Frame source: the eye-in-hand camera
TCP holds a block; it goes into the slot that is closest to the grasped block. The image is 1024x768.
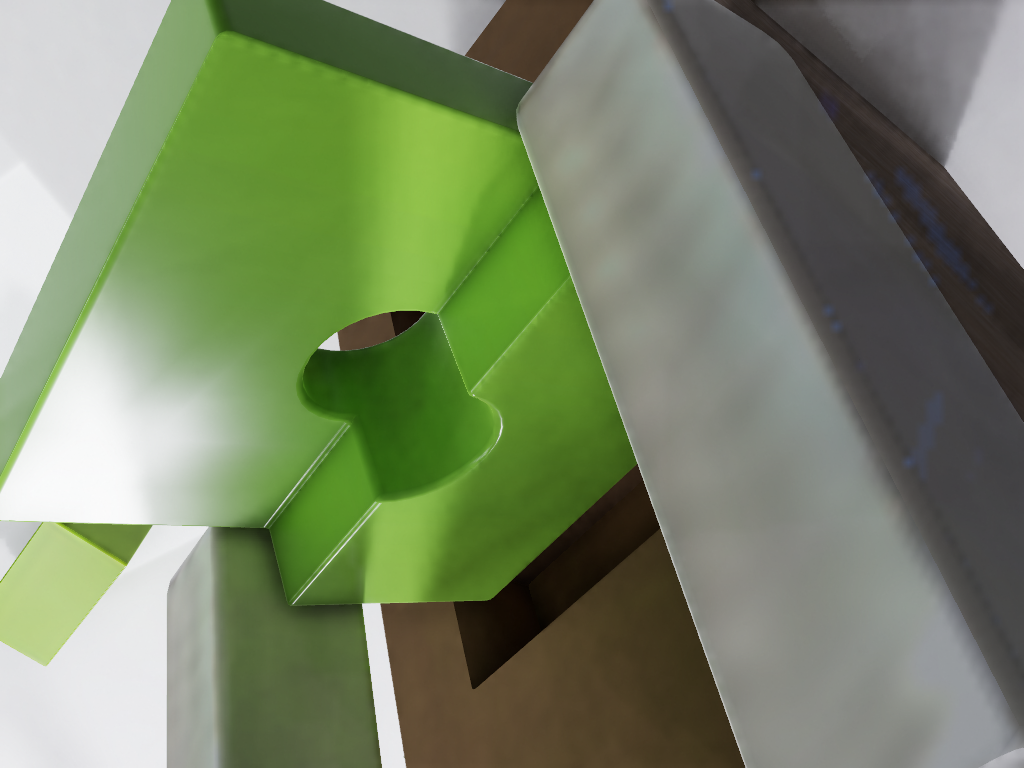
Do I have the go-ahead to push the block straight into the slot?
No. Tilt the block's rear end 12° toward the top of the picture and 6° further from the camera, pivoting on its leading end. Turn it 4° anticlockwise, as seen from its rear end. Shift the block 10.1 mm toward the bottom of the picture and 5.2 mm further from the camera. Then slide it straight in.
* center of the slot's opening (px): (600, 490)
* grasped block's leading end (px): (600, 400)
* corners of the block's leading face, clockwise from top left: (731, 158), (823, 294), (490, 602), (444, 474)
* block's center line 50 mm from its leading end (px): (194, 342)
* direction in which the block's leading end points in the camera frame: [0.76, 0.11, 0.64]
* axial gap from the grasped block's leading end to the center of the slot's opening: 9.8 mm
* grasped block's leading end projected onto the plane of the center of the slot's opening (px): (656, 425)
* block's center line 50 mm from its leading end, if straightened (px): (210, 224)
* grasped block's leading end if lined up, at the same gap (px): (543, 468)
